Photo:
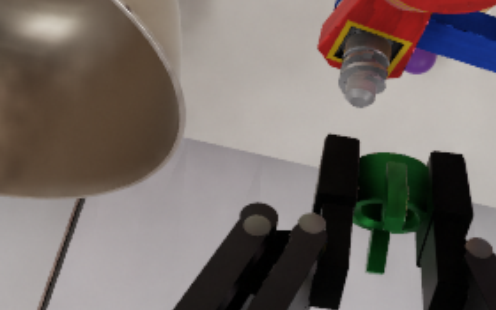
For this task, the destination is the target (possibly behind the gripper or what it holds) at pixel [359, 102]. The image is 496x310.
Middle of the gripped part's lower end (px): (391, 170)

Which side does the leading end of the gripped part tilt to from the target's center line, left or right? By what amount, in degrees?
0 degrees

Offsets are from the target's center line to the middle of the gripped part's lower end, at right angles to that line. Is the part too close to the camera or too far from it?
Too far

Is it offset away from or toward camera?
Away
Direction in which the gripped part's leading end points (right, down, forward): [0.12, -0.82, 0.56]
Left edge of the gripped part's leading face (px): (350, 165)
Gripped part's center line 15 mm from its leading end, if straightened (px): (385, 233)

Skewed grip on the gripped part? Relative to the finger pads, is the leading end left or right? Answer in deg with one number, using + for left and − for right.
-1
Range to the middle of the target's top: 17.6 cm

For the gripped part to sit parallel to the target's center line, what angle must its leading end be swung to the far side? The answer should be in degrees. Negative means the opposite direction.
4

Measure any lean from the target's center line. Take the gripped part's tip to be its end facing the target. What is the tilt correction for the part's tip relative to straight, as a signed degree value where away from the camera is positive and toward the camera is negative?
+4°

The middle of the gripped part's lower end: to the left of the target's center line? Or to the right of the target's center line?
Right

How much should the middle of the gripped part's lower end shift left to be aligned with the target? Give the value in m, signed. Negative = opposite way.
0.0087
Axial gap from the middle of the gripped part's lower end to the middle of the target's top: 0.0137 m
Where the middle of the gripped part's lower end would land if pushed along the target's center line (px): (396, 119)
